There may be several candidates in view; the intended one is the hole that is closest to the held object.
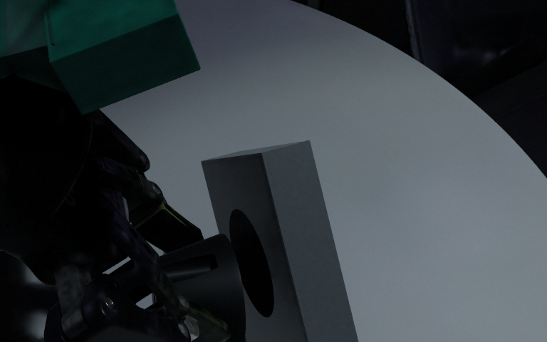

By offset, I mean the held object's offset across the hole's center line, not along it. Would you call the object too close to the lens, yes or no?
Yes
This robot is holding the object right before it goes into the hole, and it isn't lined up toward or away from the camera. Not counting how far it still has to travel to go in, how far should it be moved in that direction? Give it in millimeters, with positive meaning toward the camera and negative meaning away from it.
-22.3 mm
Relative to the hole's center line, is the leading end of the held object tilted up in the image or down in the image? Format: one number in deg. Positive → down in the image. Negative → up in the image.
+9
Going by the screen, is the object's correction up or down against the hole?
The correction is up on the screen.
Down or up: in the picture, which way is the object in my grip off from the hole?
down
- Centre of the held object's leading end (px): (228, 291)
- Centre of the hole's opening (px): (250, 263)
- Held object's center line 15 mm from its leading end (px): (201, 296)
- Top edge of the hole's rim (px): (233, 209)
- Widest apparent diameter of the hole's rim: 113 px
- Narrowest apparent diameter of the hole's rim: 31 px
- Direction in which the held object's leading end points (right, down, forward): [0.95, -0.10, 0.31]
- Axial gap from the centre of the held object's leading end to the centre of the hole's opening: 22.5 mm
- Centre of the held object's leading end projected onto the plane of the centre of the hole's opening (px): (267, 279)
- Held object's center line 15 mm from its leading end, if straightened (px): (202, 300)
